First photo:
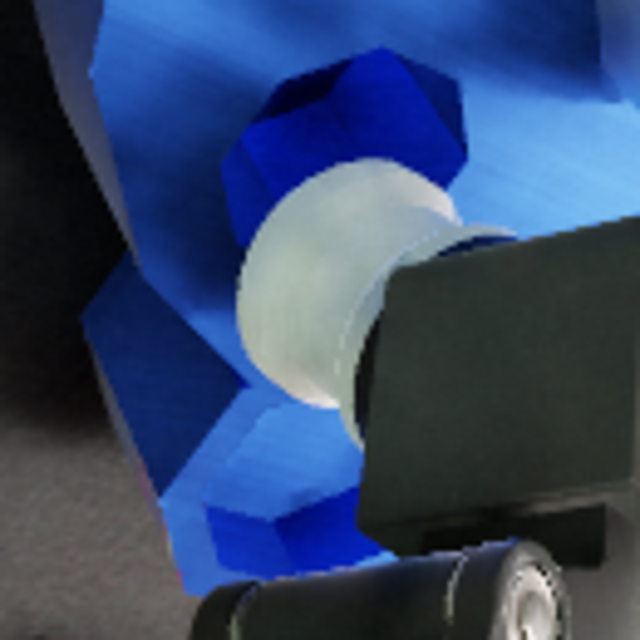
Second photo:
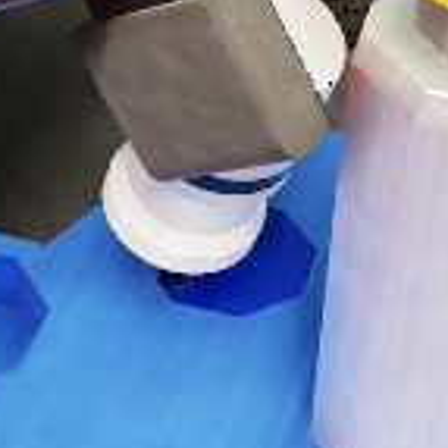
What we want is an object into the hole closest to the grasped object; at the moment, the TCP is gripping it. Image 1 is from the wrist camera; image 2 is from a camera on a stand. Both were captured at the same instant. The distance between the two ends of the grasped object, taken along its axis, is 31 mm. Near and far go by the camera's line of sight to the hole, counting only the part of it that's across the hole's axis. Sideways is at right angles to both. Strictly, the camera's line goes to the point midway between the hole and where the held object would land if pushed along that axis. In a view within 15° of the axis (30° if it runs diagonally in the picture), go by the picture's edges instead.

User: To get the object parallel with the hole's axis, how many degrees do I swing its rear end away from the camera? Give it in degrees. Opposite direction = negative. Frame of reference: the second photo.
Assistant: 9

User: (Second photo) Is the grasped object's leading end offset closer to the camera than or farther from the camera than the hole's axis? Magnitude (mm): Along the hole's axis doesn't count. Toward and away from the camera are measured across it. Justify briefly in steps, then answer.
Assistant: The second photo: leading end at (177, 215), hole at (230, 254)
The first photo: leading end at (332, 267), hole at (349, 162)
Let g be the gap along the axis, d the offset away from the second photo's camera, and s the offset to the right in the second photo
s ≈ -6.1 mm
In the second photo it looks 4.1 mm out along the axis: 0.73 g + 0.68 d + 0.01 s = 4.1
In the first photo it looks 5.9 mm out along the axis: 0.68 g - 0.54 d - 0.5 s = 5.9
Solving: g = 4.9 mm, d = 0.9 mm
Answer: Farther, 0.9 mm

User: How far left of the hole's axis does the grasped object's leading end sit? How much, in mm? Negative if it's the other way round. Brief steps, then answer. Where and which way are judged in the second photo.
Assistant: Leading end at (177, 215), hole at (230, 254)
Gap along the axis ≈ 4.9 mm
Pushed straight in, it lands at (176, 247)
Its miss has a component of 53.6 px left
Scale that way ≈ 8.8 px/mm
Offset = 53.6 / 8.8 = 6.1 mm
Answer: 6.1
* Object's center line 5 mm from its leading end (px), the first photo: (372, 295)
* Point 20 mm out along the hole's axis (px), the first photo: (456, 333)
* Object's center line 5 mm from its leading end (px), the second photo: (190, 188)
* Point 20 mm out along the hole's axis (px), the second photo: (238, 117)
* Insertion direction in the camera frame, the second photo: [-0.07, 0.76, 0.64]
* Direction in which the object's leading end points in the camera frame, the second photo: [-0.32, 0.62, 0.72]
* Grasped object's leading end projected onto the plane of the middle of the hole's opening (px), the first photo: (309, 227)
